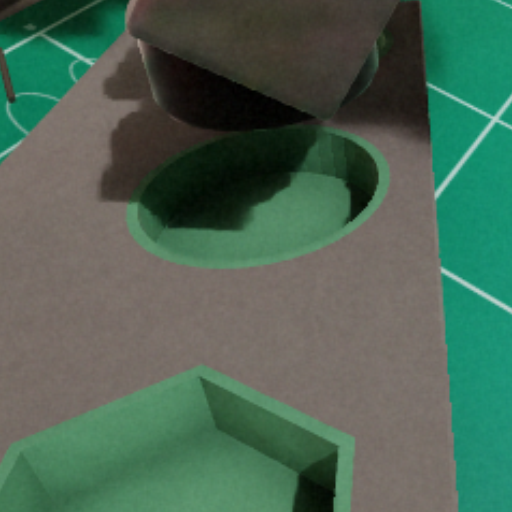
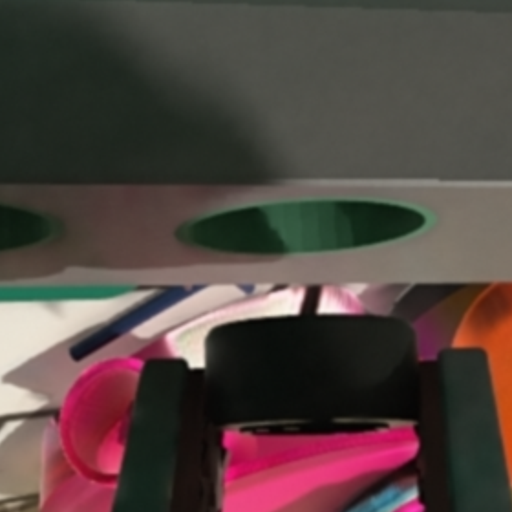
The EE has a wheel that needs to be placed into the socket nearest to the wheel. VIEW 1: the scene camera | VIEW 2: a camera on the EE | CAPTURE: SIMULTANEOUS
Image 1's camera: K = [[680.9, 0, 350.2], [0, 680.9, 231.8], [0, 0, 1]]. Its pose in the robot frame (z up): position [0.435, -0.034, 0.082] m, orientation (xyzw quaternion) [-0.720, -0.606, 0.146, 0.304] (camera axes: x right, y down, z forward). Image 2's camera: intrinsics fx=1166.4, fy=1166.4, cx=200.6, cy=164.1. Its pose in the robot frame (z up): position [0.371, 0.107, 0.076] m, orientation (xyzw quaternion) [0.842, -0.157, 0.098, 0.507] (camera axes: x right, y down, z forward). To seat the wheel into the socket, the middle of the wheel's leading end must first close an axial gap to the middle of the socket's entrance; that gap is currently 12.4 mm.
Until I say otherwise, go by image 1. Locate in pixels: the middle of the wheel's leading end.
(268, 83)
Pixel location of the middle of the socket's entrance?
(258, 185)
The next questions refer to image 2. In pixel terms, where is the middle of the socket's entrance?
(304, 229)
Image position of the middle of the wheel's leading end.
(309, 328)
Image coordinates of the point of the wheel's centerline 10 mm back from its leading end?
(313, 417)
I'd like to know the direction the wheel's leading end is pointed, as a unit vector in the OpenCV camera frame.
[-0.02, -0.96, 0.27]
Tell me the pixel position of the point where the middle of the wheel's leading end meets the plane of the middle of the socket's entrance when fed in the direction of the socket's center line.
(302, 223)
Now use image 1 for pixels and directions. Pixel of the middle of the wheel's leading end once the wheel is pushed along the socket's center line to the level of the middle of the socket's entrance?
(286, 179)
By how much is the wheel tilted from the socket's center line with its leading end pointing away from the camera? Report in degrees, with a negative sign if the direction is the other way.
-0.9
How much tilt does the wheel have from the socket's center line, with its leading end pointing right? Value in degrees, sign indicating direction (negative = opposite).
-0.3
